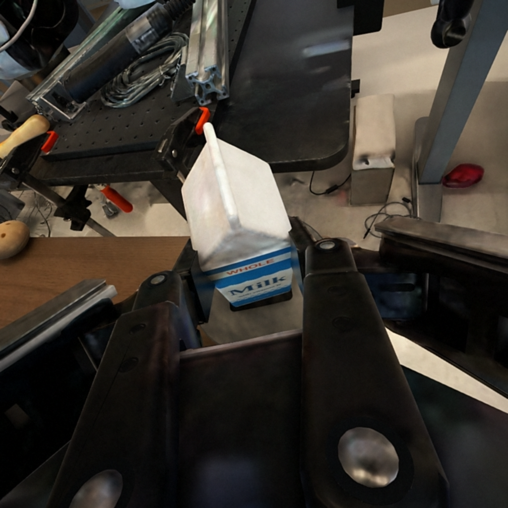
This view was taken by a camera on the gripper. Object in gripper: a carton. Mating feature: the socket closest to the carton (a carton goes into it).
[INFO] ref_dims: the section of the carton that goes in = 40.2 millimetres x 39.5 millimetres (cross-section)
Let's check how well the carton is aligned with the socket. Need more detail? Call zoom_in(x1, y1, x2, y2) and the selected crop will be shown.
zoom_in(90, 70, 370, 350)
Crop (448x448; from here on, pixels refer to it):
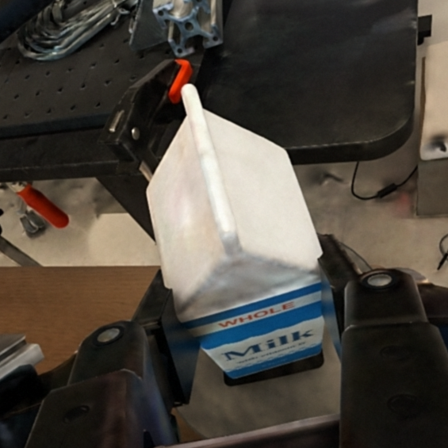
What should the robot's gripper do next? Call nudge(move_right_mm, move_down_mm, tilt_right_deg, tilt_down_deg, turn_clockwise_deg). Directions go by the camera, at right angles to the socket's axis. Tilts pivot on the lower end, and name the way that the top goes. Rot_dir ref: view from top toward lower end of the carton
nudge(-0.1, 0.5, -10, -6, 7)
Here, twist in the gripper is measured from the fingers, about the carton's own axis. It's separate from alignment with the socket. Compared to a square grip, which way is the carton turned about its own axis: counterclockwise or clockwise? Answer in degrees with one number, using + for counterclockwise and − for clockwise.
5
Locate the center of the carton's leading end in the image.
(263, 322)
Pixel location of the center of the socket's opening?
(267, 329)
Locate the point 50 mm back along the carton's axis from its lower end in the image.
(246, 273)
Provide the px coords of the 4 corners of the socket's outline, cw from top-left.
(217, 296), (308, 273), (326, 367), (224, 388)
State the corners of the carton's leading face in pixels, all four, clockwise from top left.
(209, 293), (295, 268), (323, 353), (230, 380)
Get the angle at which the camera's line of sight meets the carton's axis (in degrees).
19°
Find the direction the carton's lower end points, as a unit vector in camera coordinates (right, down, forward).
[0.11, 0.36, 0.93]
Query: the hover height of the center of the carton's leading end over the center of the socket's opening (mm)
6.3 mm
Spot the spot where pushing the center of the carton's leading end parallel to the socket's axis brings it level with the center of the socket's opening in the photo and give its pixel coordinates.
(268, 327)
